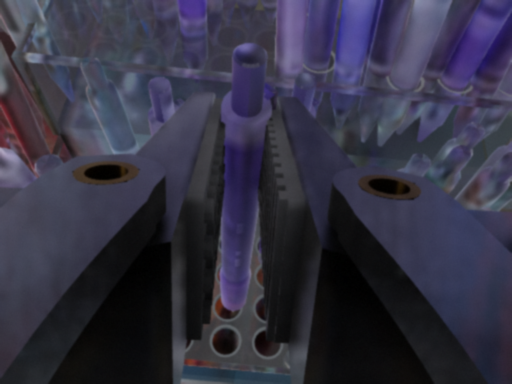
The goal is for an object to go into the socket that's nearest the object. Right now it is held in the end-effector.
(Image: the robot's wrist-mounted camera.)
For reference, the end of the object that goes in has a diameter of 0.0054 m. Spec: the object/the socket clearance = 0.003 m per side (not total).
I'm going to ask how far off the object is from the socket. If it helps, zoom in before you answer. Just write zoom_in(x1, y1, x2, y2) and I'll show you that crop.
zoom_in(180, 260, 280, 360)
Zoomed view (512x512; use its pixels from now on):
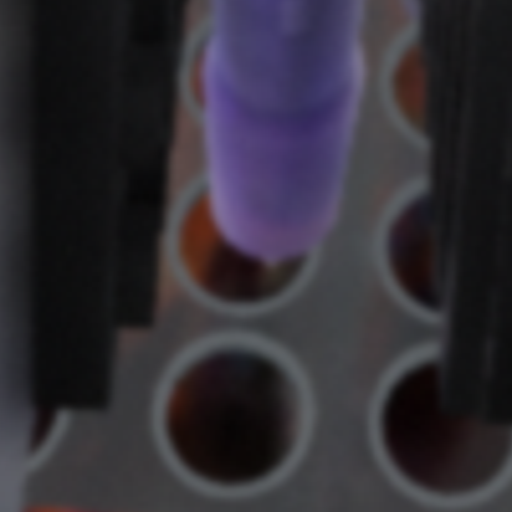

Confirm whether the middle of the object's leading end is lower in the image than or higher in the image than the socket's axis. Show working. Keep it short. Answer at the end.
Lower end at (271, 255), socket at (244, 236)
Gap along the axis ≈ 3.1 mm
Pushed straight in, it lands at (270, 265)
Its miss has a component of 28.3 px toward the bottom of the picture
Scale that way ≈ 11.43 px/mm
Offset = 28.3 / 11.43 = 2.5 mm
Answer: lower

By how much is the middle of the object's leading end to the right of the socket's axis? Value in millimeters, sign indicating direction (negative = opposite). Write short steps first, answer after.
Lower end at (271, 255), socket at (244, 236)
Gap along the axis ≈ 3.1 mm
Pushed straight in, it lands at (270, 265)
Its miss has a component of 26.9 px right
Scale that way ≈ 11.46 px/mm
Offset = 26.9 / 11.46 = 2.3 mm
Answer: 2.3

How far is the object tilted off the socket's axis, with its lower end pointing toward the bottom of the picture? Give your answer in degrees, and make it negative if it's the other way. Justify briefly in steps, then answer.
Lower end at (271, 255)
50 mm back along its center line: (285, 37)
If it were straight, that would be at (281, 64)
The difference has a component of 26.8 px toward the top of the picture
At about 14.17 px/mm, that's 26.8 / 14.17 = 1.9 mm
Its top leans asin(1.9 / 50) = 2° that way, so its lower end points toward the bottom of the picture
Answer: 2
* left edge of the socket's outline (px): (178, 235)
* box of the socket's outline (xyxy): [178, 171, 310, 302]
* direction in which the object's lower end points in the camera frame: [-0.06, 0.52, 0.85]
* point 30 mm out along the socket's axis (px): (246, 132)
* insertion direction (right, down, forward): [-0.06, 0.48, 0.87]
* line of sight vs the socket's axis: 15 degrees
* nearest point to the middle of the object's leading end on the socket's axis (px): (244, 226)
